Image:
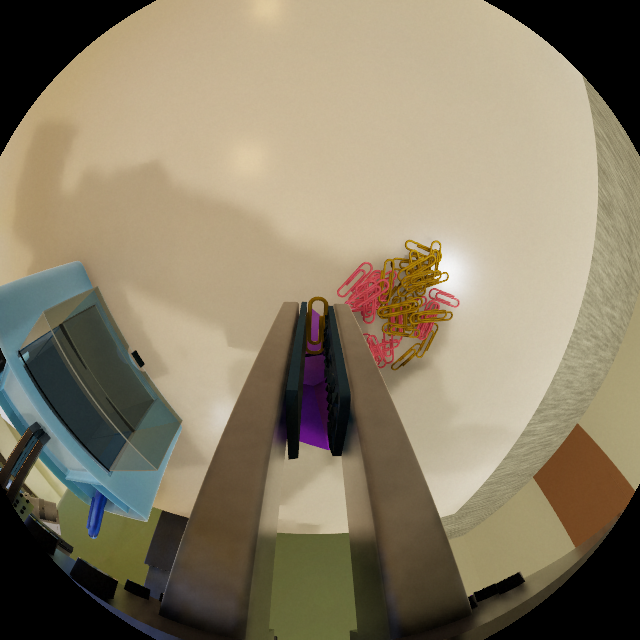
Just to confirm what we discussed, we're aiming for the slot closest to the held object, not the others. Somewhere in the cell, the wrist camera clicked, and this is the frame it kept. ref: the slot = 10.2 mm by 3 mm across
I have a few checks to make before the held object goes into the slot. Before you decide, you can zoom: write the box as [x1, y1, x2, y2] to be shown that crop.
[260, 290, 360, 390]
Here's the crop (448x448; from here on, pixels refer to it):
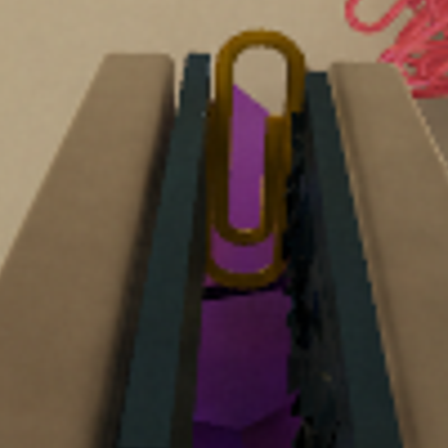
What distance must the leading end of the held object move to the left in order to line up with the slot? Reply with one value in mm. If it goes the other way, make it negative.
0.5
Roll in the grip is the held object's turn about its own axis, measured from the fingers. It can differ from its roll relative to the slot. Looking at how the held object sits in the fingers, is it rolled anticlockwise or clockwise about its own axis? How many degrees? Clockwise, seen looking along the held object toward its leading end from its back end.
clockwise, 1°
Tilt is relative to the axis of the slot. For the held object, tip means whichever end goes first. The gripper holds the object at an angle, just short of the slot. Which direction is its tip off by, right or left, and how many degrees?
Left, 9 degrees
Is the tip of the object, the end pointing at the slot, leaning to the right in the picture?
No
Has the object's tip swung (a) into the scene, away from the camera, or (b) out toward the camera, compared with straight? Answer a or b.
a
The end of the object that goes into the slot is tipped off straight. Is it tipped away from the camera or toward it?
away
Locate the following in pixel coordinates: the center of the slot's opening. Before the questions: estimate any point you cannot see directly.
(236, 288)
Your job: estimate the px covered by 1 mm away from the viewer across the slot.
5.2
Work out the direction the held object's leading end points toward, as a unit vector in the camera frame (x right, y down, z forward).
[-0.05, 0.75, 0.66]
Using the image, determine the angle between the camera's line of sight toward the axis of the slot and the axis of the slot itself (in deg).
61°
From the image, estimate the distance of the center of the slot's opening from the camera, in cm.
10.6 cm
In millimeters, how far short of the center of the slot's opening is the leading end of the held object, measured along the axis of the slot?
1.3 mm
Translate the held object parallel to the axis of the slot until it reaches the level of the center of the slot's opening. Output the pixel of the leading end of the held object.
(243, 297)
